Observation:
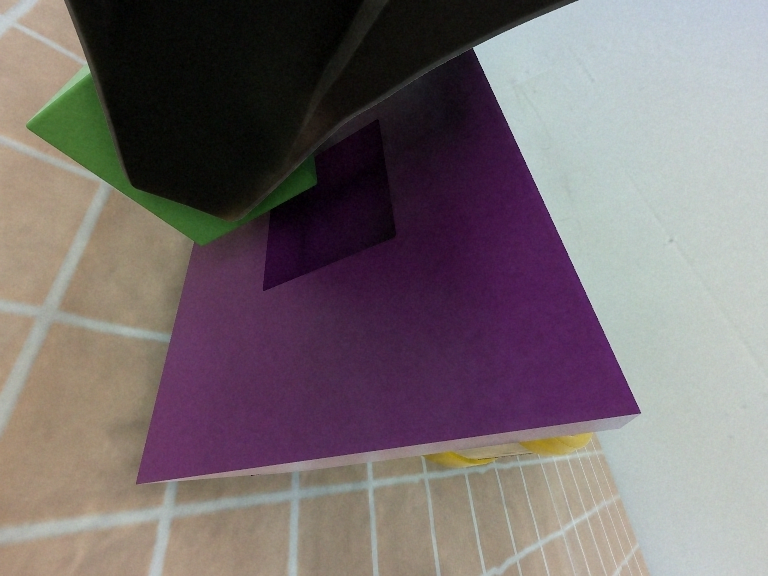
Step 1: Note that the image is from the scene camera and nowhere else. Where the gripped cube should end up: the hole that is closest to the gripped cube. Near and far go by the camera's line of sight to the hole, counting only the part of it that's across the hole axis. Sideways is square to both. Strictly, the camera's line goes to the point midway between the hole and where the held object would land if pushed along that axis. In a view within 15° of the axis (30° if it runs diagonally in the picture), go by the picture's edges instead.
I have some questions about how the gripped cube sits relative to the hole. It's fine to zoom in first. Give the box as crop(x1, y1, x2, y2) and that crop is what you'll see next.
crop(80, 70, 440, 430)
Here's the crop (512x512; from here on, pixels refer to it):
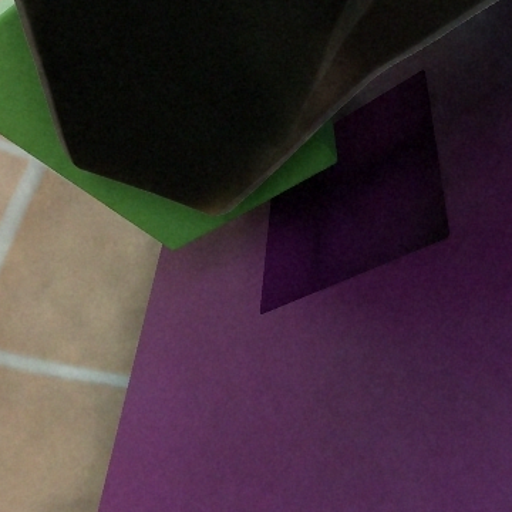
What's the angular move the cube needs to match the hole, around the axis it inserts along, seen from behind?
9 degrees clockwise
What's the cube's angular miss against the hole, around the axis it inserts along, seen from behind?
9 degrees counterclockwise
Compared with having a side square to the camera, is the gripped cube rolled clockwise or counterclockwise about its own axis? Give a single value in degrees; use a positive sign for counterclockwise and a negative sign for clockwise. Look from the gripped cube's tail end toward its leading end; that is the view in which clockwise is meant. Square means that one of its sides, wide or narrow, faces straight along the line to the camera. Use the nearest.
-24
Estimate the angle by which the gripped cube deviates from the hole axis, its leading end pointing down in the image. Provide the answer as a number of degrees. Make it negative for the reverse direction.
8
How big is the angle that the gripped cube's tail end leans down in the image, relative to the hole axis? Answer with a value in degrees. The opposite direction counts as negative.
-8
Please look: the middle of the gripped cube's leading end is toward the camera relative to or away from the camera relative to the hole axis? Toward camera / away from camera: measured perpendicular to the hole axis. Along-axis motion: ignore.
away
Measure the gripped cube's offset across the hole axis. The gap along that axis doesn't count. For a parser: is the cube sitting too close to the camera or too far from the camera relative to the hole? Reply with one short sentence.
It is too far from the camera.
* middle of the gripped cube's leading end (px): (256,151)
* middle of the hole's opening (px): (343,189)
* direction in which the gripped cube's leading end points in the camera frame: [0.42, 0.49, 0.77]
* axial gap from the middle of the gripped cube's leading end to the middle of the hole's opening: 6.3 mm
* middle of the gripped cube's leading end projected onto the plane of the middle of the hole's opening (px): (282,172)
